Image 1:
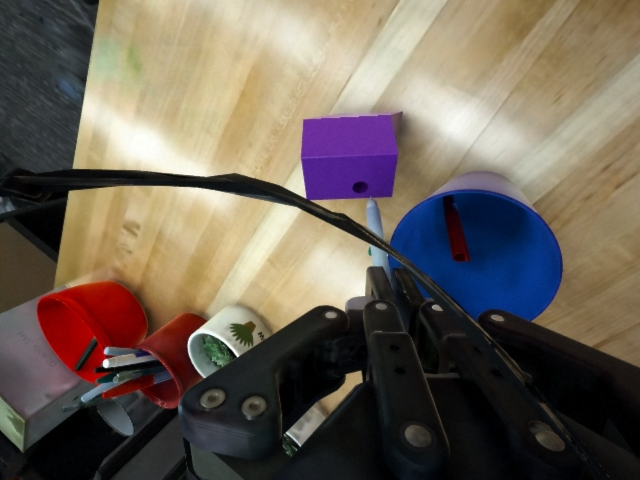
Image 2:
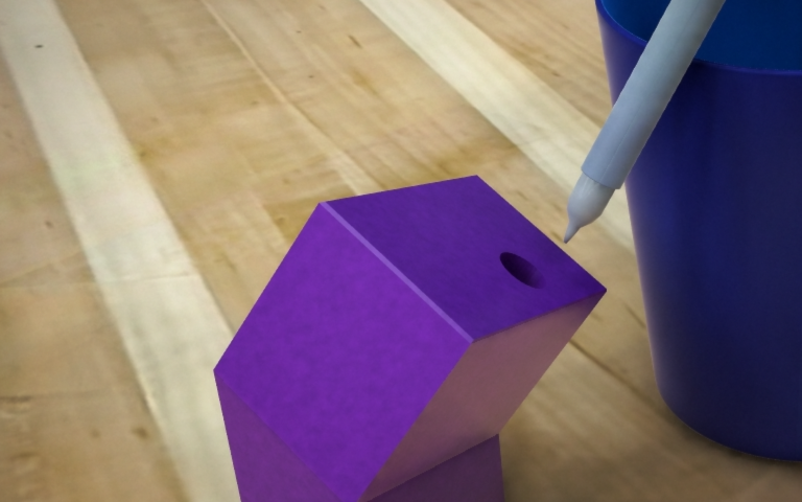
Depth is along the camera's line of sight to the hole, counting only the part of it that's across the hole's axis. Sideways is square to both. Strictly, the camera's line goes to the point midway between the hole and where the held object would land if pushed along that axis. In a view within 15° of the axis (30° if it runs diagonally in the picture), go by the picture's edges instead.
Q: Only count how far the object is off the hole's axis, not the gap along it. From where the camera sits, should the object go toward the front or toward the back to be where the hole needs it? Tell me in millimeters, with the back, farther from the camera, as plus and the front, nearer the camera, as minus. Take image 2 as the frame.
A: -5.6 mm

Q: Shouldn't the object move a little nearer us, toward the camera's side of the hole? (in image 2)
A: Yes

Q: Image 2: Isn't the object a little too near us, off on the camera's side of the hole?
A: No

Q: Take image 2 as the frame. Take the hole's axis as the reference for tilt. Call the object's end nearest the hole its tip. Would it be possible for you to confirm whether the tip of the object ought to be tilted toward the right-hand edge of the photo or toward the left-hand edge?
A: It ought to be tilted toward the left-hand edge.

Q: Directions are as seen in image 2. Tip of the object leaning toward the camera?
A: Yes

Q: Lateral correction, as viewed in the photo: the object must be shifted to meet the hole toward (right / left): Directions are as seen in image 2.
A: Left

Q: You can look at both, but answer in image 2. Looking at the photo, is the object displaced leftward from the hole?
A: No
